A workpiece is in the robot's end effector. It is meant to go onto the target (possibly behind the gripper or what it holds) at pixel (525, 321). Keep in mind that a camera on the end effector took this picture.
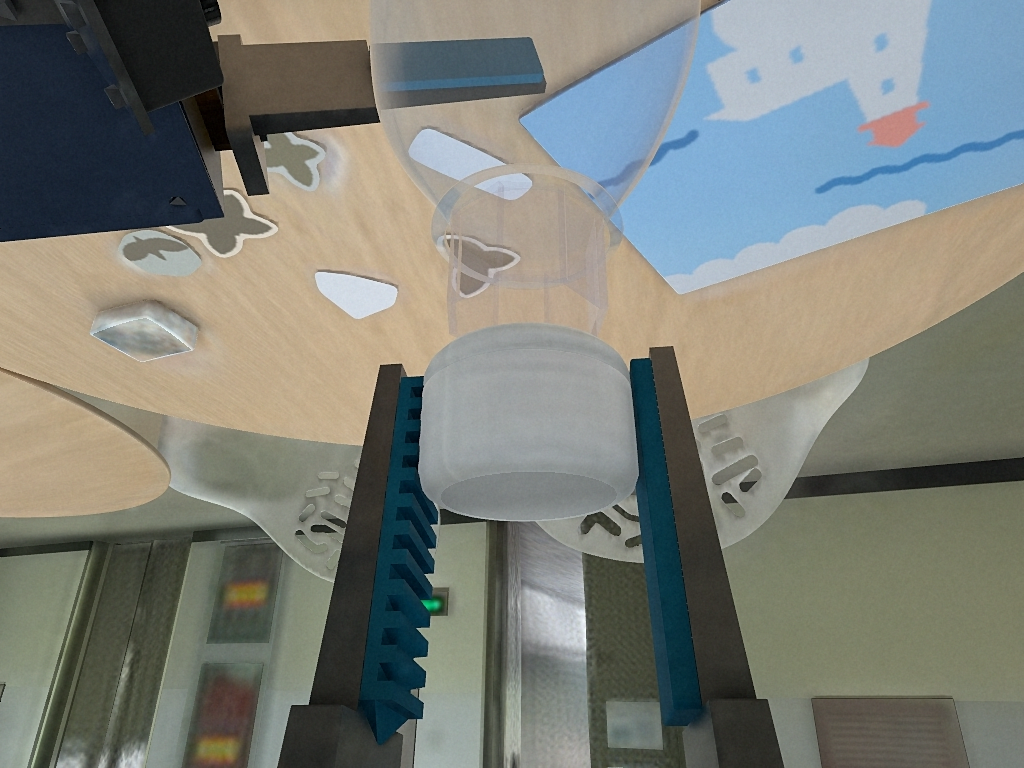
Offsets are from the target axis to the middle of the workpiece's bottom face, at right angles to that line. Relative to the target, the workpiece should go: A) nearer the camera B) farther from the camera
A

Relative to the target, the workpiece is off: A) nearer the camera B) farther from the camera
B
